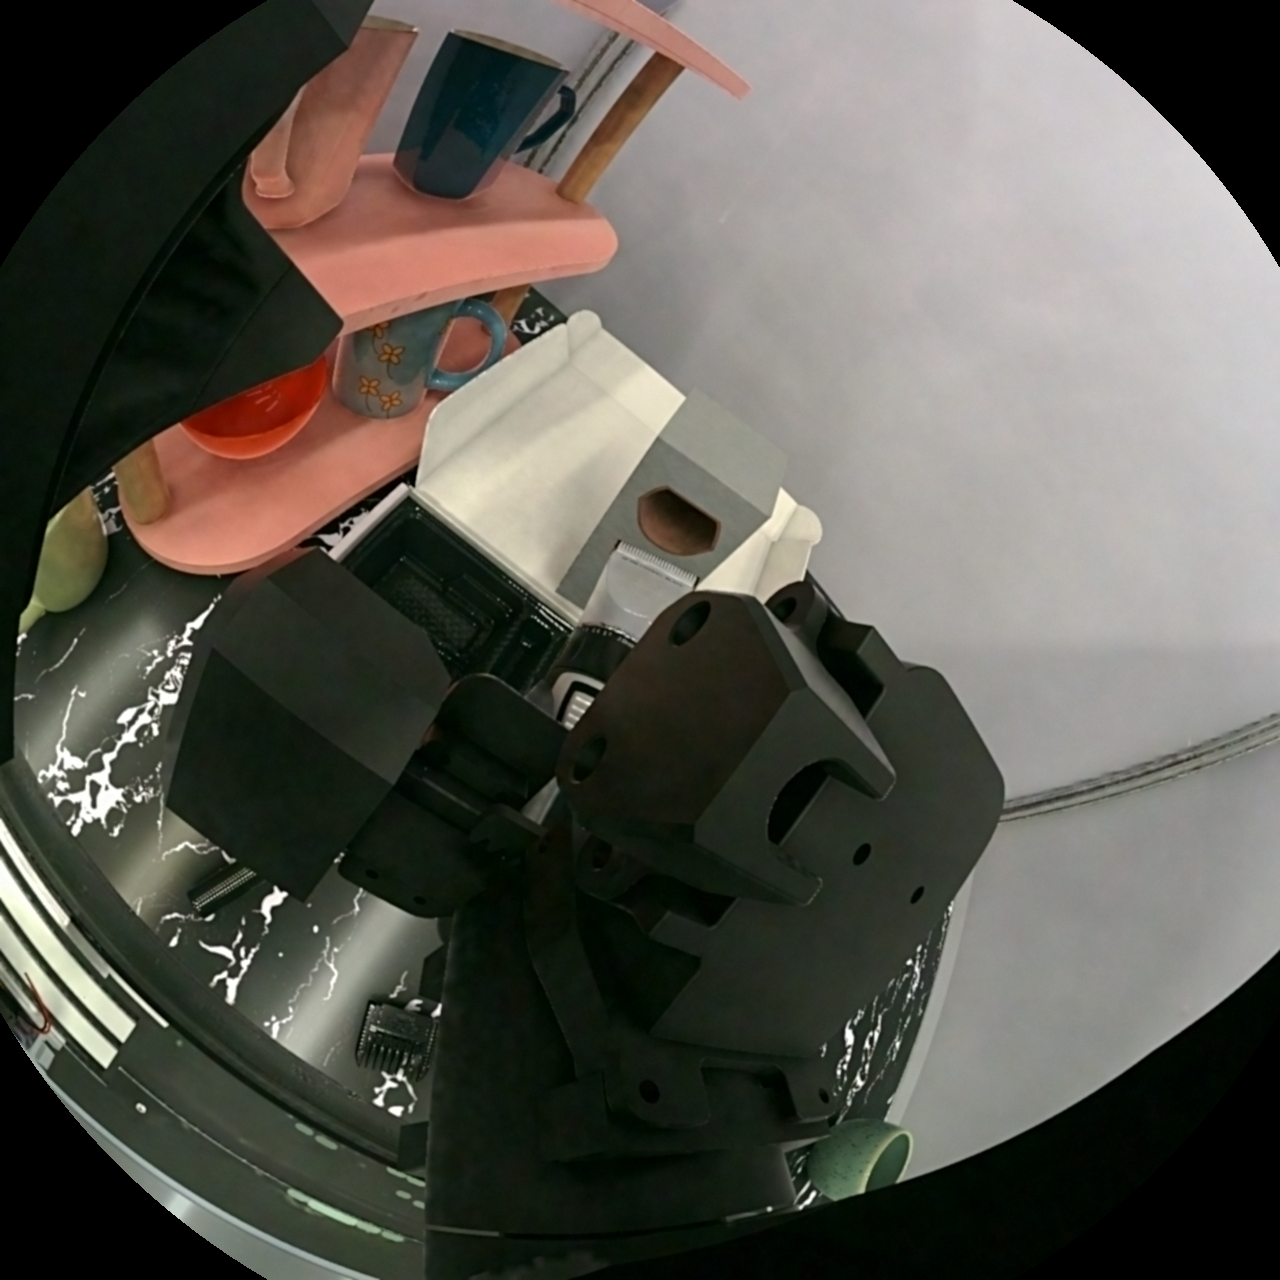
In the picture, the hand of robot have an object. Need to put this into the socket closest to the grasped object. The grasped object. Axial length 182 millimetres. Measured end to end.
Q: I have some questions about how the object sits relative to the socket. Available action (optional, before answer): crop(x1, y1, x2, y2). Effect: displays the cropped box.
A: crop(470, 390, 920, 840)
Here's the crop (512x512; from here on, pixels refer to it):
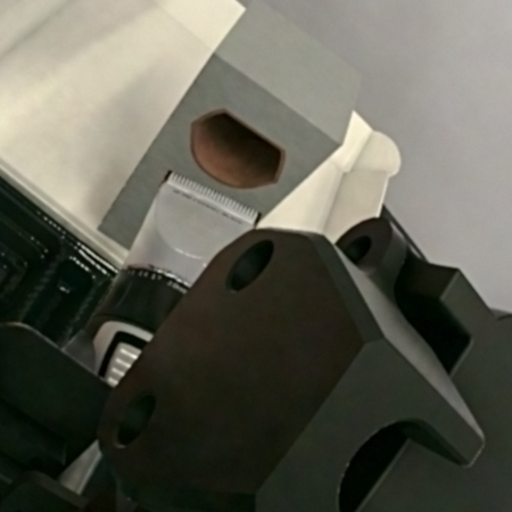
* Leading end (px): [216, 190]
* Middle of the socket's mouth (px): [235, 152]
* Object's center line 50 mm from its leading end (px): [169, 285]
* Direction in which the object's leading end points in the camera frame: [0.36, -0.77, 0.53]
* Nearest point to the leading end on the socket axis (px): [211, 197]
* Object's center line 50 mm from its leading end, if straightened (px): [169, 280]
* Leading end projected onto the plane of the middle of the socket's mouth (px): [239, 145]
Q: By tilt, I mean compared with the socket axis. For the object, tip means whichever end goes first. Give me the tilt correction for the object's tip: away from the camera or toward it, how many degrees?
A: Away from the camera, 3.3°
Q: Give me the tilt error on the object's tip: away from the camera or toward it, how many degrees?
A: Toward the camera, 3.3°
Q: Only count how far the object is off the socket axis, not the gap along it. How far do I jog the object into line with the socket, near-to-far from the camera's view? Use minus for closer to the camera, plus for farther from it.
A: +4.6 mm
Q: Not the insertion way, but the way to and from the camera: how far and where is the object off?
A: 4.6 mm too close to the camera
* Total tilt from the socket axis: 3.4°
